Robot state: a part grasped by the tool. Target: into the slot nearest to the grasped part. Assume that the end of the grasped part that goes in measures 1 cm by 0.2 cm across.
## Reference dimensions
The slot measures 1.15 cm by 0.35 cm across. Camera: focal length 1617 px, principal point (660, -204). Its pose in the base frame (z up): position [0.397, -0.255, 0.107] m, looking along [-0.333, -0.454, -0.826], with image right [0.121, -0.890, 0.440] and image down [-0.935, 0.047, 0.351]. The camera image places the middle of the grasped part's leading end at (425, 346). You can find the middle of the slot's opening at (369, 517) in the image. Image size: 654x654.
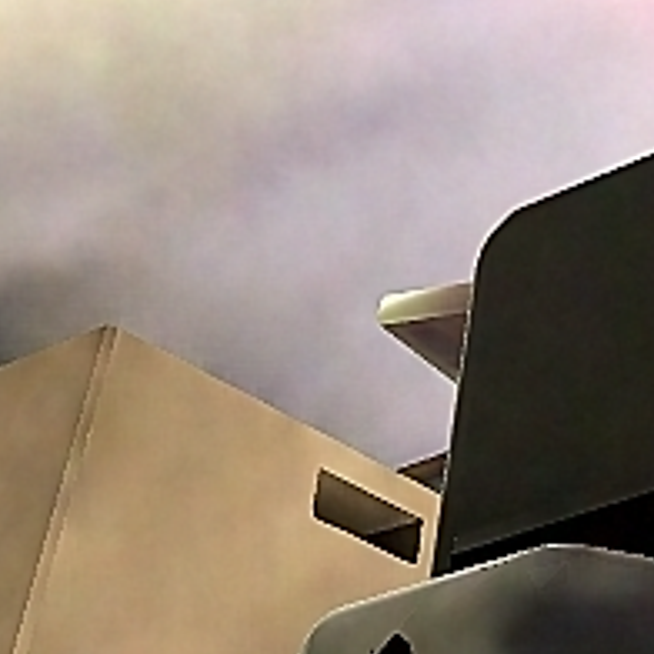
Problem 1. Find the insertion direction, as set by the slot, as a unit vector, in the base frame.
[-0.61, 0.55, -0.57]
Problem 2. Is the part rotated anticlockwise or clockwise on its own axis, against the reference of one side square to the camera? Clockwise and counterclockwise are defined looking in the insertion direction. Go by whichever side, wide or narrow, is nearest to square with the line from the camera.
clockwise
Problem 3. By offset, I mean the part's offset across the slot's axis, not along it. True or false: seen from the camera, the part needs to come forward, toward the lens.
False
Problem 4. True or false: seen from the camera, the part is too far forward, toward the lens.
True
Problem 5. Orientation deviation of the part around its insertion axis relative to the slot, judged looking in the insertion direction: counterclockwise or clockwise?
clockwise
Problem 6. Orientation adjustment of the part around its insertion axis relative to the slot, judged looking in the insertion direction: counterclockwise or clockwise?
counterclockwise
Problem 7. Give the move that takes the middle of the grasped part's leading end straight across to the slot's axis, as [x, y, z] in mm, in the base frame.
[-10.2, -8.3, 3.0]
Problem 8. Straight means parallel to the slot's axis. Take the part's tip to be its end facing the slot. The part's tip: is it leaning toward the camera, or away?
away
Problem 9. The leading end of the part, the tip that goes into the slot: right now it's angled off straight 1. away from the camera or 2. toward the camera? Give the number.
1
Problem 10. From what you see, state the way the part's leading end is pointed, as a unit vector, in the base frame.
[-0.53, 0.51, -0.68]
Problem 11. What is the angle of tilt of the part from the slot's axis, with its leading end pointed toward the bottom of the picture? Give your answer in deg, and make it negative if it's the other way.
-8
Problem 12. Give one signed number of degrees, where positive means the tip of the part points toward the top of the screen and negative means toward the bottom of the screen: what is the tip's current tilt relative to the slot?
8
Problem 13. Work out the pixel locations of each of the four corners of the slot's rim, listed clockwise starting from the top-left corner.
(319, 467), (422, 519), (417, 566), (311, 515)
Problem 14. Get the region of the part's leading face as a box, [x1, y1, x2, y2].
[374, 296, 473, 394]
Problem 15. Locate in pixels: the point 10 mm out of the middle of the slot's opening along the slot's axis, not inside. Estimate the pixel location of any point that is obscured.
(470, 488)
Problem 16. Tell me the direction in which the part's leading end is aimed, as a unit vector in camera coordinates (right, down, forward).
[-0.82, 0.28, 0.50]
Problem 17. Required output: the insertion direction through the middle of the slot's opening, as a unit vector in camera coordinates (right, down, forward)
[-0.81, 0.40, 0.42]
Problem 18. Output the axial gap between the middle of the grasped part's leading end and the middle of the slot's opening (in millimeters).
16.5
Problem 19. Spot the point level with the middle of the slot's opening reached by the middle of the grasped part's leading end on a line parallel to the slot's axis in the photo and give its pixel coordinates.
(254, 404)
